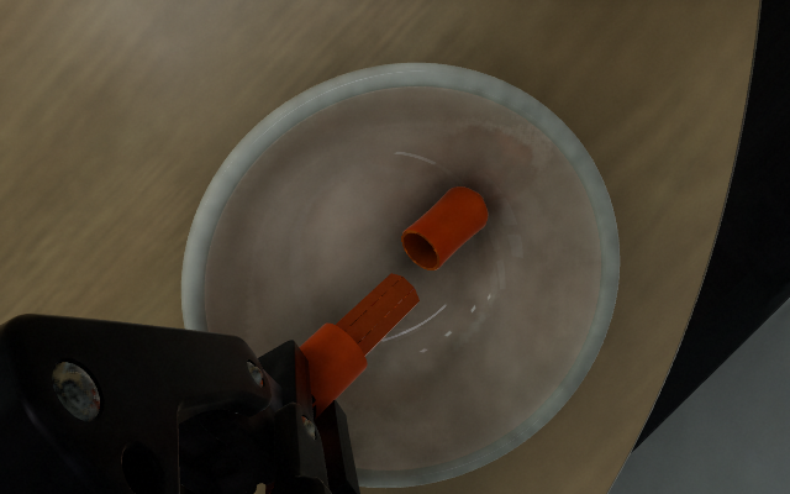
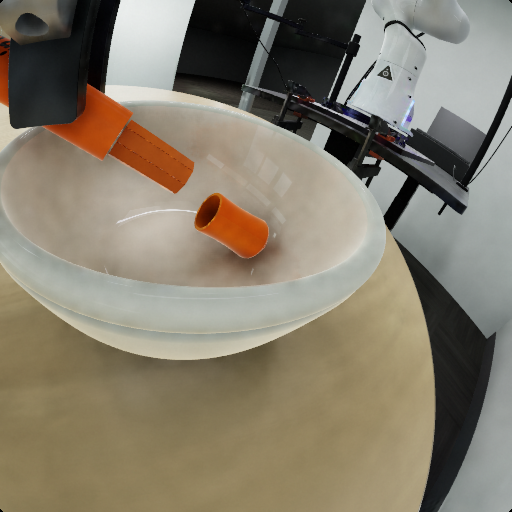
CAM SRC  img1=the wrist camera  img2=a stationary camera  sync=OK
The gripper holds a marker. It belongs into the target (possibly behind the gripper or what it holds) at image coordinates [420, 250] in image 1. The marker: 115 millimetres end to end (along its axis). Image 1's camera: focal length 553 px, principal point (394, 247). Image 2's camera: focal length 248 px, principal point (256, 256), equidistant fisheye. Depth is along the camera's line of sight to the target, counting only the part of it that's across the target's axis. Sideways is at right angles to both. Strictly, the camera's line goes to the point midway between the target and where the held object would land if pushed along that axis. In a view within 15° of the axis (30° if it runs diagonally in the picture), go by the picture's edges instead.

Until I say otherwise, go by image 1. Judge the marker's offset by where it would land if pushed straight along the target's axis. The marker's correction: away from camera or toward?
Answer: Away from the camera.
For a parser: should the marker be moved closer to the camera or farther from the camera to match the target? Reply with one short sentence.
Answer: It should be moved farther from the camera.
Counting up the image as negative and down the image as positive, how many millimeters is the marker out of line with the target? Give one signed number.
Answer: +5.6 mm
